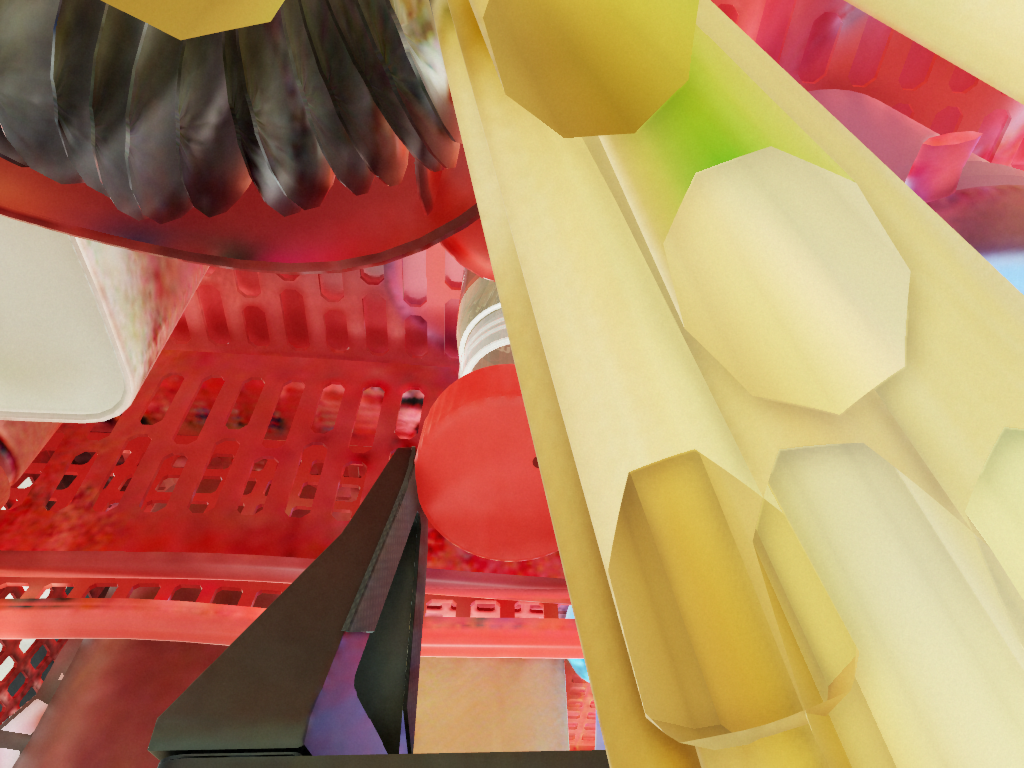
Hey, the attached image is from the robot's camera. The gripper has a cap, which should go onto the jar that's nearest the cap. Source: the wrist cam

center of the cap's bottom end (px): (511, 448)
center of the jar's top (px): (526, 392)
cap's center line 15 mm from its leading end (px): (509, 479)
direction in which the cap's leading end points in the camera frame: [0.03, -0.37, 0.93]
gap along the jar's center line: 22 mm
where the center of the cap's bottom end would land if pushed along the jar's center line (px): (512, 391)
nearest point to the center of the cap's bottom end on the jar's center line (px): (526, 449)
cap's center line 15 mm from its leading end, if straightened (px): (511, 495)
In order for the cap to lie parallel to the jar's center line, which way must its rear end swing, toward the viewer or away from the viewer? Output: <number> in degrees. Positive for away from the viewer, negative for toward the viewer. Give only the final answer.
16
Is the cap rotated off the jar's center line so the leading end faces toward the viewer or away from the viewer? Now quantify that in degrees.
away, 16 degrees
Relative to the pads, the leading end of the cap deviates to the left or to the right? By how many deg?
0 degrees
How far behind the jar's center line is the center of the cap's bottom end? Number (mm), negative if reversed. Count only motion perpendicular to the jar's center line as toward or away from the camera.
0
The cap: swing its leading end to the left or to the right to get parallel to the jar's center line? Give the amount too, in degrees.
left, 1 degree
